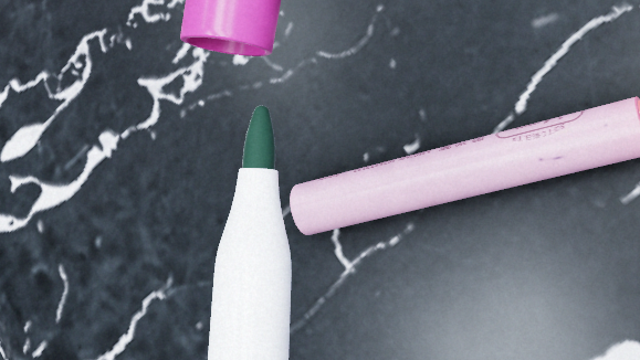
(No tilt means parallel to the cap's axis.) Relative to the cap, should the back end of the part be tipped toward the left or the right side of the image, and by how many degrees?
Toward the left side, 5 degrees
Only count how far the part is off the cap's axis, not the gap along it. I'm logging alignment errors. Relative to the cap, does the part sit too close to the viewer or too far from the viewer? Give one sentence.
It sits too close to the viewer.
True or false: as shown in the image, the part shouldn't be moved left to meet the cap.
False
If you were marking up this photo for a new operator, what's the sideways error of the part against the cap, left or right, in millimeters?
Right, 5 mm
